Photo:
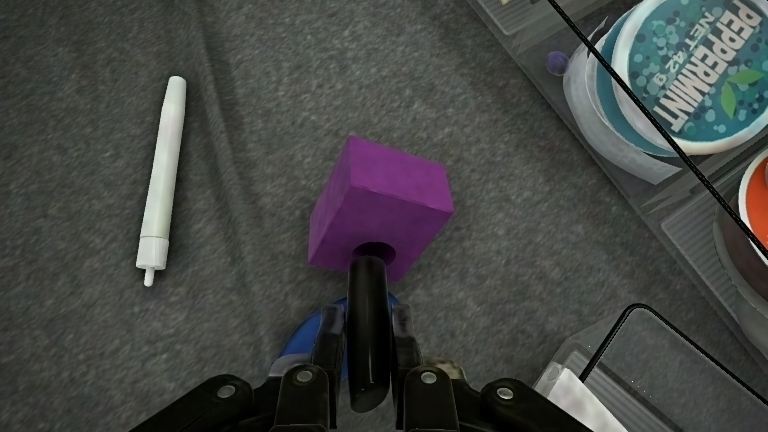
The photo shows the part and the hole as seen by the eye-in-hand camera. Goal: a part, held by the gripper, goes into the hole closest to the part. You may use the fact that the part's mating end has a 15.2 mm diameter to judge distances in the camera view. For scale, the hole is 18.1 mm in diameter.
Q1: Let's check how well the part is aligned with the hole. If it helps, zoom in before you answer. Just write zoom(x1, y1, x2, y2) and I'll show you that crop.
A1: zoom(260, 150, 500, 390)
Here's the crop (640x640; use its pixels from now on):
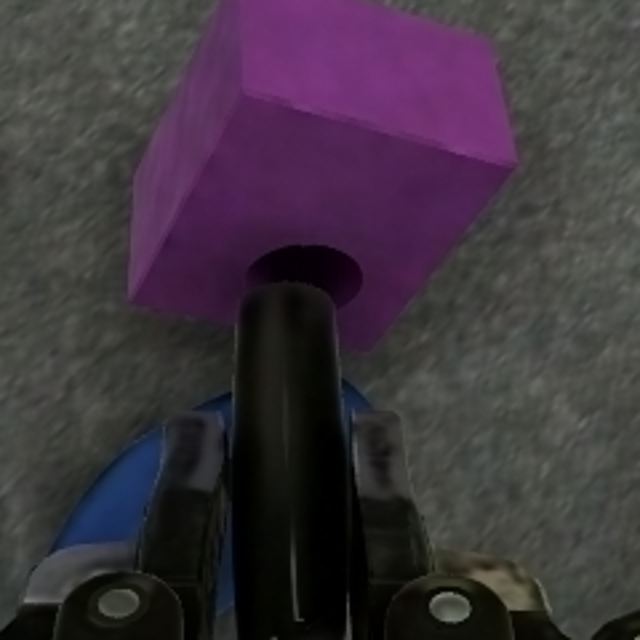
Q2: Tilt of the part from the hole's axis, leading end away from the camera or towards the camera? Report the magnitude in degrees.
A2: 5 deg towards
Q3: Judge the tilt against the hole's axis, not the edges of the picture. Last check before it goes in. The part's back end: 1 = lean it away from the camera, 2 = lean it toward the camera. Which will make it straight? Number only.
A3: 2
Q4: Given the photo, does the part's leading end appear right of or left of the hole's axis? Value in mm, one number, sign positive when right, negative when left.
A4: -3
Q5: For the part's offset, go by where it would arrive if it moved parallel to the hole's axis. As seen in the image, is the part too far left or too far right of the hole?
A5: Too far left
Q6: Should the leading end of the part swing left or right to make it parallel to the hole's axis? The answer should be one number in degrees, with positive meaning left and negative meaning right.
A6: 2
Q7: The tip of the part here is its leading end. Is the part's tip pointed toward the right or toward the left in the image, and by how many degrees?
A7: Toward the right, 2°
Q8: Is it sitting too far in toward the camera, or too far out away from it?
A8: Too far in toward the camera
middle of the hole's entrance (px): (303, 282)
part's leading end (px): (285, 306)
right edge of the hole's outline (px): (363, 278)
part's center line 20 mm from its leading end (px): (287, 432)
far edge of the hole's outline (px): (305, 317)
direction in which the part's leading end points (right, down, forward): [-0.03, -0.80, 0.60]
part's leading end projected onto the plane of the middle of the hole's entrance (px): (284, 273)
